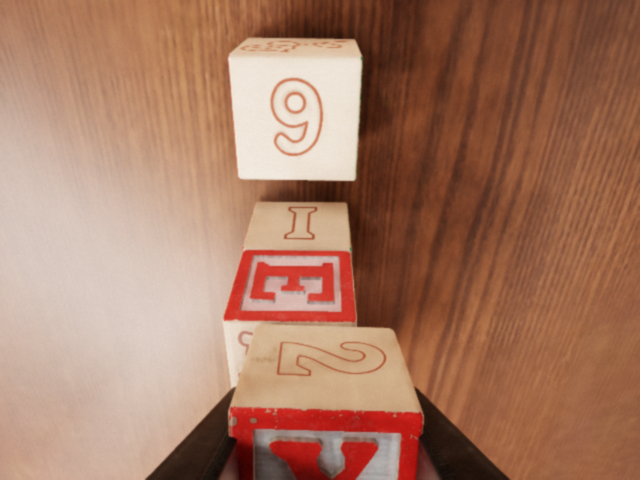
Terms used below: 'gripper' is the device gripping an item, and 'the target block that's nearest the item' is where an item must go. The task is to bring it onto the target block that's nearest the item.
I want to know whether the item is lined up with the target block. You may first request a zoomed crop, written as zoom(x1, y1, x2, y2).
zoom(80, 100, 460, 480)
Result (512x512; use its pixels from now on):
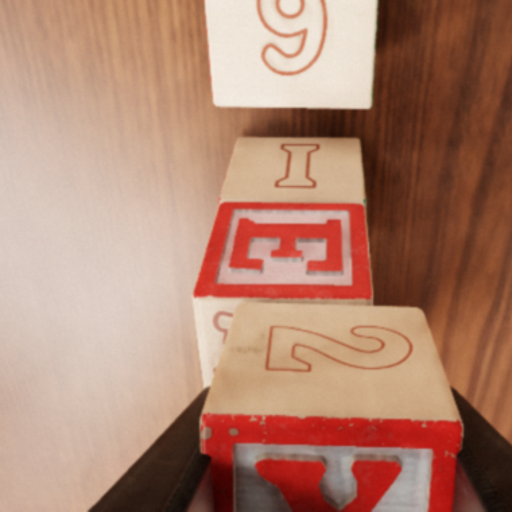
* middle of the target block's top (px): [284, 365]
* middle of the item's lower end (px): [327, 386]
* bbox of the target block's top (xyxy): [189, 296, 373, 425]
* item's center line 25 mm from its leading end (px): [327, 496]
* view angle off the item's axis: 32°
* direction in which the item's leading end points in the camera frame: [0.00, -0.25, 0.97]
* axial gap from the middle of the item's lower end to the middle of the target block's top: 0.0047 m
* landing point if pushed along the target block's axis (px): [327, 365]

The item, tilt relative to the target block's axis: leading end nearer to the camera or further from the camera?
further

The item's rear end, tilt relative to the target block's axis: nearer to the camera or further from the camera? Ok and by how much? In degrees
nearer, 16°

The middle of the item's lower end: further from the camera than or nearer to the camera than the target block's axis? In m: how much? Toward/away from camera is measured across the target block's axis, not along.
nearer, 0.0006 m

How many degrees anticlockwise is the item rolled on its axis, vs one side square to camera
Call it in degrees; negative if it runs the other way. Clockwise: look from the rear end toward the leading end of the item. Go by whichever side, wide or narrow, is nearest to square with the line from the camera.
-2

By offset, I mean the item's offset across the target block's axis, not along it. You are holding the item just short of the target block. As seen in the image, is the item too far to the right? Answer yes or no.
Yes

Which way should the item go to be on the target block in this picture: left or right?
left
